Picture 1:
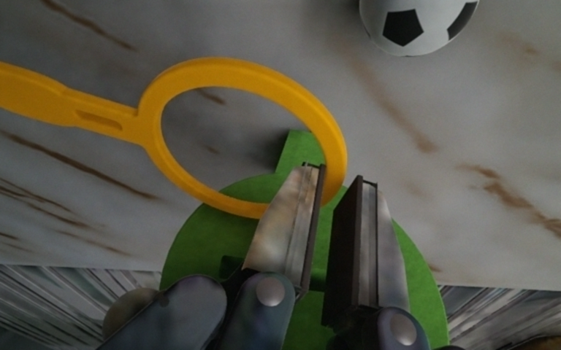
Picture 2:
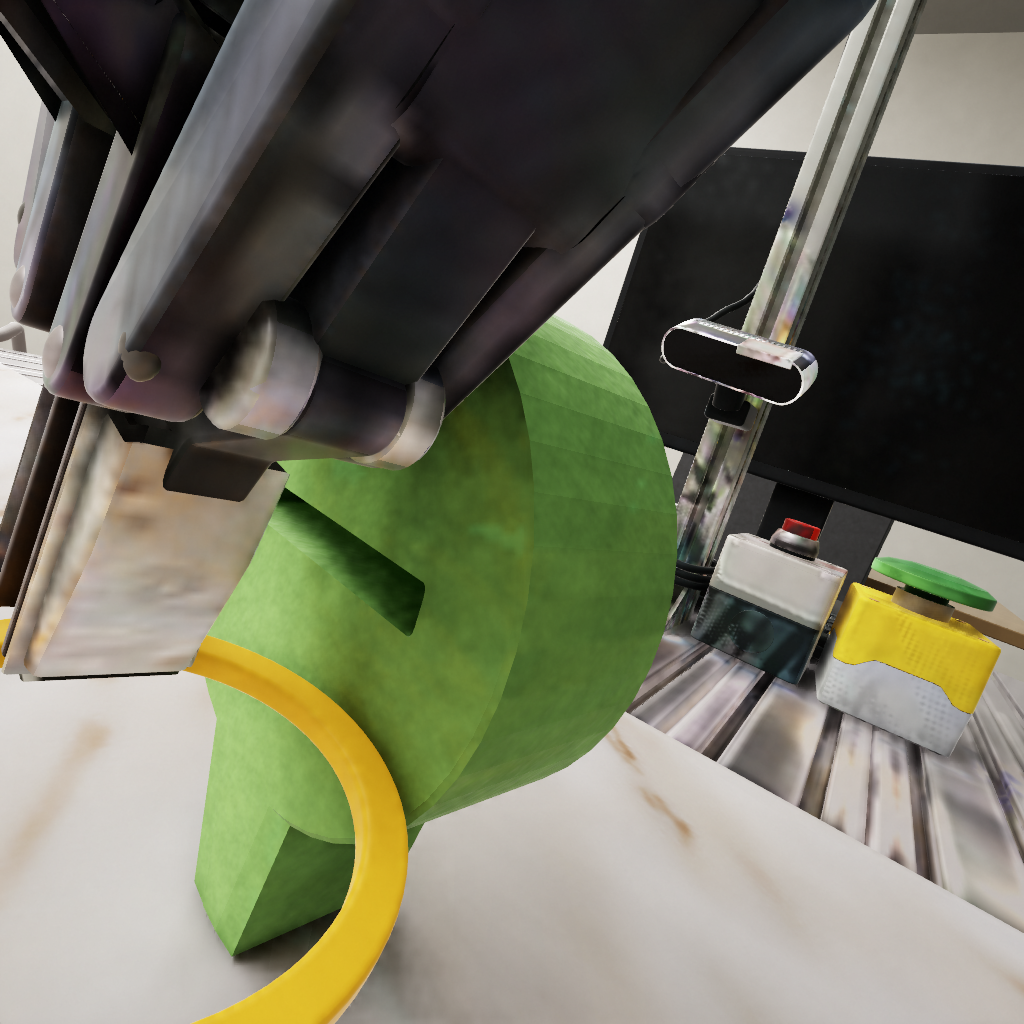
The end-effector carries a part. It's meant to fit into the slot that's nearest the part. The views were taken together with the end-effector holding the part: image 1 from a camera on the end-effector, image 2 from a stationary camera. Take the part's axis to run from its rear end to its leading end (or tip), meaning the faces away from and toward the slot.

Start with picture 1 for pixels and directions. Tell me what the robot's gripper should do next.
Tilt the part's rear end 5° away from the viewer, pivoting on its leading end. Turn it 8° anticlockwise, as seen from its rear end. Shift the part 35 mm to the right and 14 mm toward the viewer. Then guide it straight in.
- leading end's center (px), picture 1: (233, 210)
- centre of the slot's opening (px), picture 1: (312, 278)
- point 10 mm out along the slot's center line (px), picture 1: (321, 266)
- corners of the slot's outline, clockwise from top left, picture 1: (222, 254), (395, 279), (400, 302), (217, 278)
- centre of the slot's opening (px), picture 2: (310, 531)
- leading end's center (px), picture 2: (369, 753)
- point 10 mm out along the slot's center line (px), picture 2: (252, 527)
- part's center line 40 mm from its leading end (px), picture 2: (28, 810)
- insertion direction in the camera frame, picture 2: [0.67, 0.08, 0.74]
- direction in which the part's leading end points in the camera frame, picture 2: [0.64, 0.16, 0.75]
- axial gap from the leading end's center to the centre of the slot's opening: 0 mm
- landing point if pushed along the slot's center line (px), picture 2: (372, 753)
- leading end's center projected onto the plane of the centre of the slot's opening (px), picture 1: (233, 210)
